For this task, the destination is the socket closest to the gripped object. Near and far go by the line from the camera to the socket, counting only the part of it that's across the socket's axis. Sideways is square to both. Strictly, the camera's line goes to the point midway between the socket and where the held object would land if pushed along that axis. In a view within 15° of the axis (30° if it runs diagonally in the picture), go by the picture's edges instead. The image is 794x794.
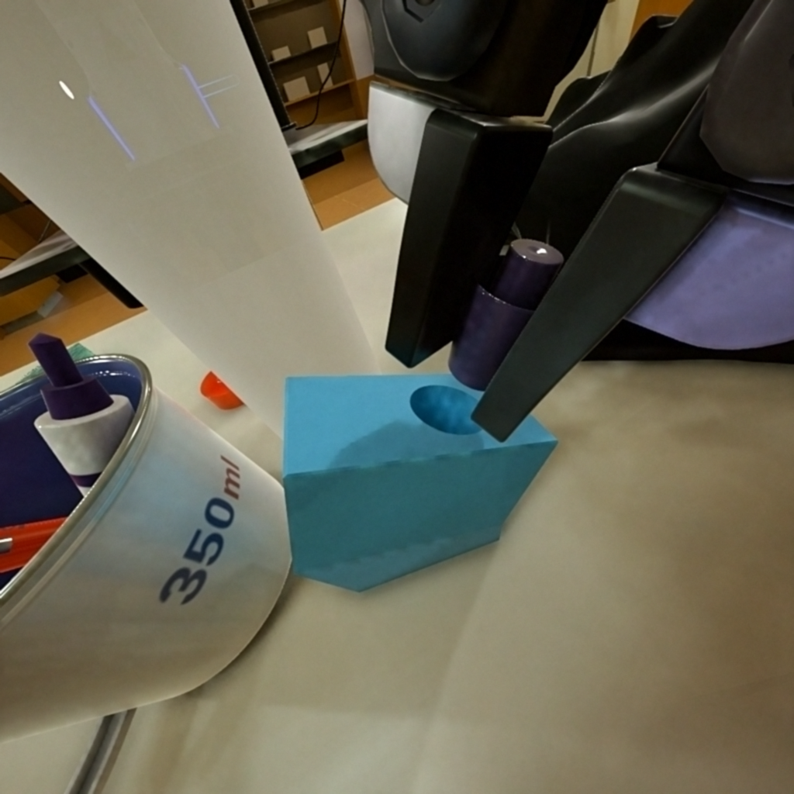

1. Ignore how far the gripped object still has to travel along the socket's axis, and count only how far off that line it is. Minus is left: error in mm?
3.6 mm

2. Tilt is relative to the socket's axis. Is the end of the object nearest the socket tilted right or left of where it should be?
left

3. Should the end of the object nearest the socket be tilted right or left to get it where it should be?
right

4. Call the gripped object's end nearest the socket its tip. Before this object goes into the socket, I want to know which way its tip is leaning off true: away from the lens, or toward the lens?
Away from the lens

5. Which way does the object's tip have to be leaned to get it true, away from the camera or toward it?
Toward
